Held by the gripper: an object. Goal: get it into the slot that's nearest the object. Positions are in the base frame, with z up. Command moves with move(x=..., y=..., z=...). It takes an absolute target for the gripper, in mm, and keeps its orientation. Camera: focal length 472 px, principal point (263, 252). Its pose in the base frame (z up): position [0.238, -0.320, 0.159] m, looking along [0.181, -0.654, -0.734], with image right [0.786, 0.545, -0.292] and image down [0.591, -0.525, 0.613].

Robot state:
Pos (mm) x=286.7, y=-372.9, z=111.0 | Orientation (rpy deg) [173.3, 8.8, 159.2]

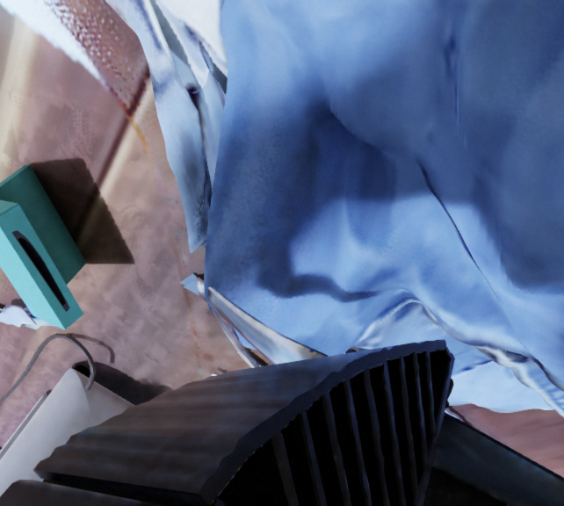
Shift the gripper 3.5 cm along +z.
move(x=286.7, y=-372.9, z=146.0)
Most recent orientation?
[173.3, 8.8, 159.2]
